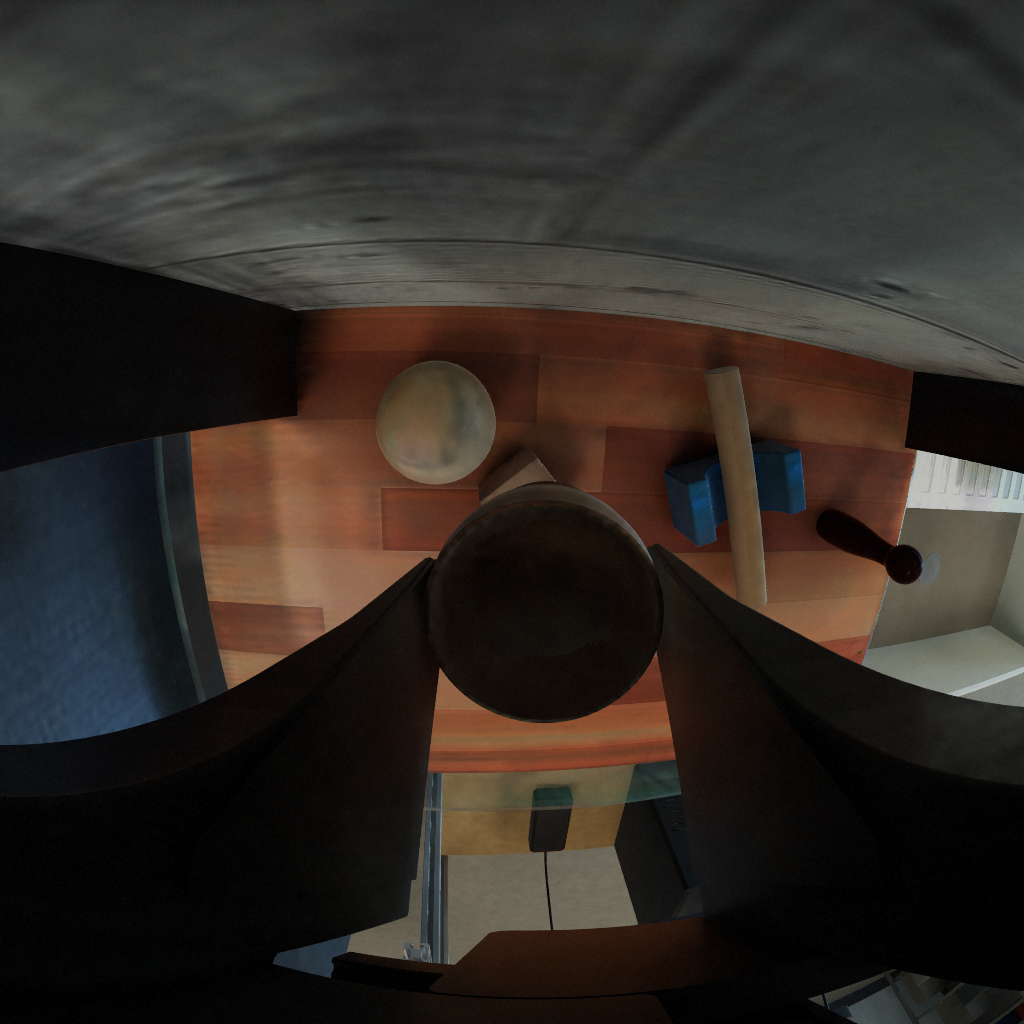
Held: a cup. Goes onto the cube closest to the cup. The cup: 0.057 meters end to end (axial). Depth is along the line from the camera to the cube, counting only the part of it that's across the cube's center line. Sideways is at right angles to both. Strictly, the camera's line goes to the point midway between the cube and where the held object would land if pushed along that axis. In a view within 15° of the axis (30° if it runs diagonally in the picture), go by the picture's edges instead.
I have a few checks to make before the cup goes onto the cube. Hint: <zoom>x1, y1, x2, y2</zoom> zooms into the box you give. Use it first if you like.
<zoom>390, 380, 710, 700</zoom>
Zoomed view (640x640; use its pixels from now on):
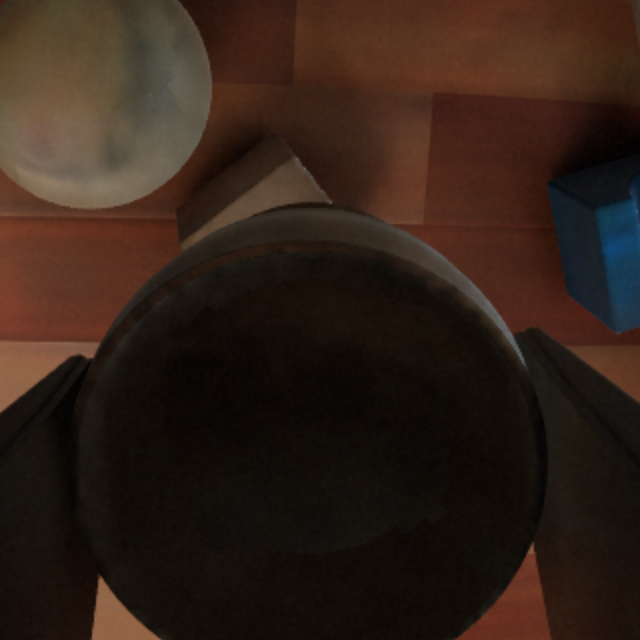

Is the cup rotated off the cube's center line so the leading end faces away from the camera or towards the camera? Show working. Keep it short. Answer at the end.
Leading end at x=312, y=339
50 mm back along its center line: x=307, y=456
If it were straight, that would be at x=382, y=503
The difference has a component of 67.6 px towards the camera
At about 8.29 px/mm, that's 67.6 / 8.29 = 8.2 mm
Its rear end leans asin(8.2 / 50) = 9° that way, so its leading end points away from the camera
So: Away

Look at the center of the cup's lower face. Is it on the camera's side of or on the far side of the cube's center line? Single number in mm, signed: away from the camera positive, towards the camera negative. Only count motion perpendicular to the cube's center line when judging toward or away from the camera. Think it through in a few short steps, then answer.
Leading end at x=312, y=339, cube at x=281, y=257
Gap along the axis ≈ 49.7 mm
Pushed straight on, it lands at x=274, y=250
Its miss has a component of 9.3 px towards the camera
Scale that way ≈ 4.93 px/mm
Offset = 9.3 / 4.93 = 1.9 mm
So: -1.9
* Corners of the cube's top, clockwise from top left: x=176, y=243, x=295, y=154, x=381, y=271, x=267, y=355
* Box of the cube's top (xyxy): [176, 154, 381, 355]
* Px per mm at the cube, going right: 5.1
